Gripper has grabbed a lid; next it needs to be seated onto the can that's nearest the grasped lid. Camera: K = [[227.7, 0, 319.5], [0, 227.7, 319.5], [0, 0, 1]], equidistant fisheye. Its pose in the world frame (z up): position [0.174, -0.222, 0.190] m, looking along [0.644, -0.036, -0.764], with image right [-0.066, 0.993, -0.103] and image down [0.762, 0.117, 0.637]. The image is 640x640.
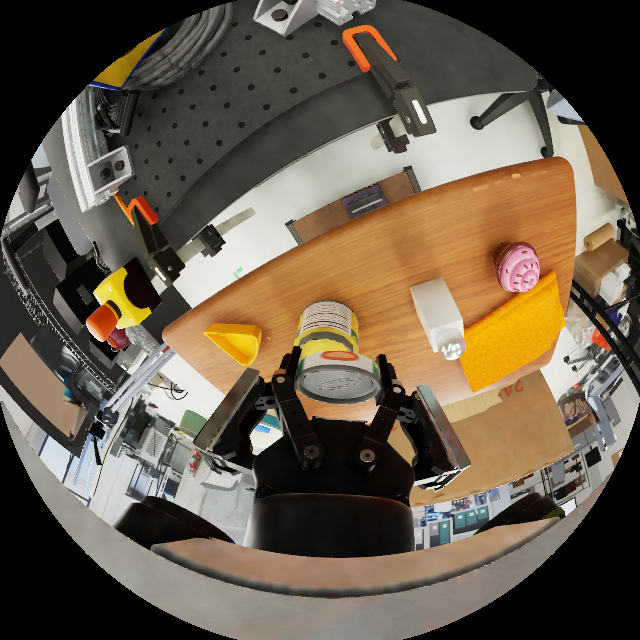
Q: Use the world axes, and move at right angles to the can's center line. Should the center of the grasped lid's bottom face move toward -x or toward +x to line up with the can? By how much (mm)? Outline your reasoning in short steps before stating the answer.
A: Move to the right ≈ -12.7 mm, along [-0.05, 1.00, 0.00]
Move away from the viewer ≈ 22.2 mm, along [1.00, 0.05, 0.00]
x: -12.7 × -0.05 + 22.2 × 1.0 = 22.8 mm
Final answer: 22.8 mm +x
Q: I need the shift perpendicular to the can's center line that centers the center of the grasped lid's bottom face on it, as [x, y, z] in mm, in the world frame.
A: [22.8, -11.7, 0.0]
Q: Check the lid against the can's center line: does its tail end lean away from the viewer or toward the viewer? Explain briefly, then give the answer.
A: Leading end at (338, 373)
10 mm back along its center line: (337, 384)
If it were straight, that would be at (338, 383)
The difference has a component of 1.2 px away from the viewer
At about 0.75 px/mm, that's 1.2 / 0.75 = 1.6 mm
Its tail end leans asin(1.6 / 10) = 9° that way, so its leading end points toward the viewer
Final answer: away
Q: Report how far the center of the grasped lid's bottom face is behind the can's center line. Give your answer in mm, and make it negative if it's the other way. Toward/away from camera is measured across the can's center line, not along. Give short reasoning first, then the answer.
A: Leading end at (338, 373), can at (324, 359)
Gap along the axis ≈ 31.6 mm
Pushed straight on, it lands at (340, 343)
Its miss has a component of 16.7 px toward the viewer
Scale that way ≈ 0.75 px/mm
Offset = 16.7 / 0.75 = 22.3 mm
Final answer: -22.3
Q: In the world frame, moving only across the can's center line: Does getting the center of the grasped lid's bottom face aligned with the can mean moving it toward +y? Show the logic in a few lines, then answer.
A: Move to the right ≈ -12.7 mm, along [-0.05, 1.00, 0.00]
Move away from the viewer ≈ 22.2 mm, along [1.00, 0.05, 0.00]
y: -12.7 × 1.0 + 22.2 × 0.05 = -11.6 mm
Final answer: no
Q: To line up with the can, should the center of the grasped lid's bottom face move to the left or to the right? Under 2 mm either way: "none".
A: left
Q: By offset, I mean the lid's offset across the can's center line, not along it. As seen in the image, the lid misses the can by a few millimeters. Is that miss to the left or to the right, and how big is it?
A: To the right, 12.7 mm
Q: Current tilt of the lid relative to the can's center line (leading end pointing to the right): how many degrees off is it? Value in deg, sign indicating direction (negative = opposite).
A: 0
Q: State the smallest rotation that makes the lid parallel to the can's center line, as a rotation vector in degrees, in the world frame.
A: [0, -9, 0]
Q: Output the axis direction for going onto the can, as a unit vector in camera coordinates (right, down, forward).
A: [0.10, -0.64, 0.76]
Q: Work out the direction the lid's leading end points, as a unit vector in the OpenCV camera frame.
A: [0.11, -0.75, 0.65]
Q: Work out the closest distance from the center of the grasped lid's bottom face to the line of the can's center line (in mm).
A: 25.6
